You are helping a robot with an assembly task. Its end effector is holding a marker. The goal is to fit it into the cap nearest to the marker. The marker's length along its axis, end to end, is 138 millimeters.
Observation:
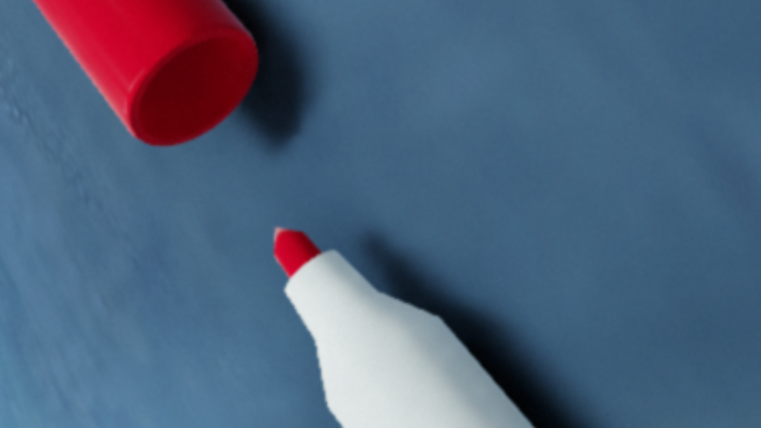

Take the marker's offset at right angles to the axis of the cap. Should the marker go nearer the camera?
Yes
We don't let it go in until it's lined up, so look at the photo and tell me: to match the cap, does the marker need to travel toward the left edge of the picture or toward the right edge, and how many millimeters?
Toward the right edge, 2.5 mm
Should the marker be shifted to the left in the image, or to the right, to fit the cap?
It should be shifted to the right.
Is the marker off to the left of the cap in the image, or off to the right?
It's off to the left.
